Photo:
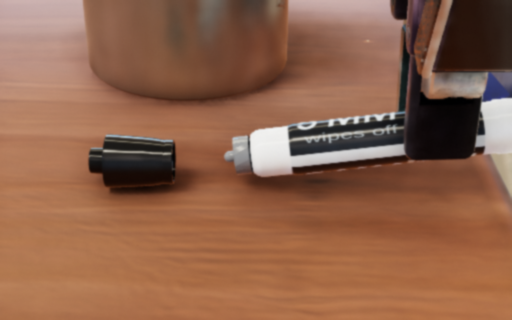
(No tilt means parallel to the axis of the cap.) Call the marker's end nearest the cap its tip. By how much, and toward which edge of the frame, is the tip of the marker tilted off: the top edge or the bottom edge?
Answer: 7° toward the bottom edge

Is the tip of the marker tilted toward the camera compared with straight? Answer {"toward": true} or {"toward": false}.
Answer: {"toward": false}

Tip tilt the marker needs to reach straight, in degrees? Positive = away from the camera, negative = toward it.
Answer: -6°

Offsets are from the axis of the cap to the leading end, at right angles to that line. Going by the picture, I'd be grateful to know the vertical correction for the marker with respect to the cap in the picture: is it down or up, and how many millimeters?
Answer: Down, 2 mm
